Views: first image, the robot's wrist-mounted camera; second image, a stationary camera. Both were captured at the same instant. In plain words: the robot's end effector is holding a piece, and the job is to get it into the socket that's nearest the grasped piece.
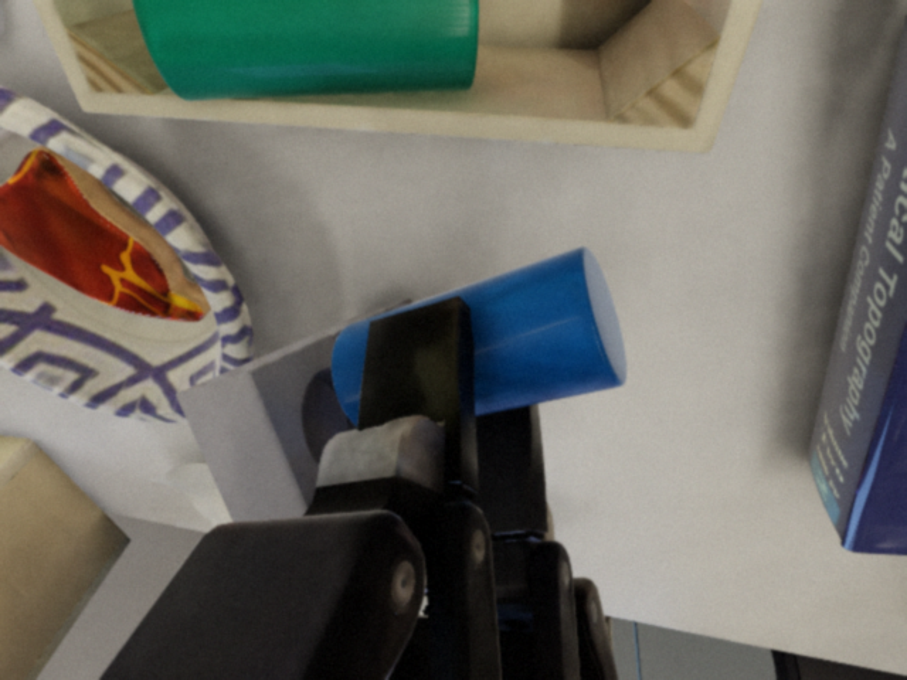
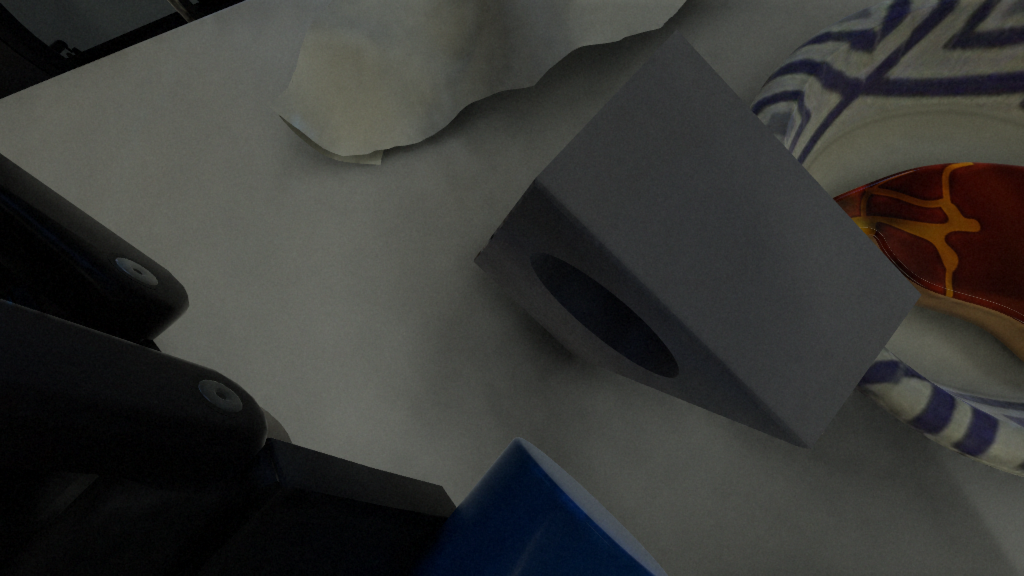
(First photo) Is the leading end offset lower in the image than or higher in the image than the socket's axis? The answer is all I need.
Higher

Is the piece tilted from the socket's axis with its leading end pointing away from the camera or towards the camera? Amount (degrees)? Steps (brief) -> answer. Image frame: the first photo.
If it were straight, the piece would be seen about 55° from end-on
It's seen about 54° from end-on
Its back end leans 55 - 54 = 1° towards the camera, so its leading end points away from the camera
So: 1° away

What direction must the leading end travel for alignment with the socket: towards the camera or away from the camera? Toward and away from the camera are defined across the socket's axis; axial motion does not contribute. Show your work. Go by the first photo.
The first photo: leading end at (369, 378), socket at (342, 421)
The second photo: leading end at (590, 503), socket at (598, 315)
Let g be the gap along the axis, d the offset away from the first photo's camera, and s the offset downward in the first photo
s ≈ -9.7 mm
In the first photo it looks 8.6 mm out along the axis: 0.78 g + 0.63 d + 0.02 s = 8.6
In the second photo it looks 22.0 mm out along the axis: 0.97 g + 0.19 d - 0.12 s = 22.0
Solving: g = 24.7 mm, d = -16.7 mm
So: Away
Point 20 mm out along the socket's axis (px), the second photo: (527, 398)
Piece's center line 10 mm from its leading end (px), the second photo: (547, 560)
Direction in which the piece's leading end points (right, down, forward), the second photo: [0.66, -0.74, 0.16]
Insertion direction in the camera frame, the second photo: [0.67, -0.73, 0.14]
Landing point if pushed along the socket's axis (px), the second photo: (691, 376)
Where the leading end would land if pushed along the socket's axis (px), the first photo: (296, 397)
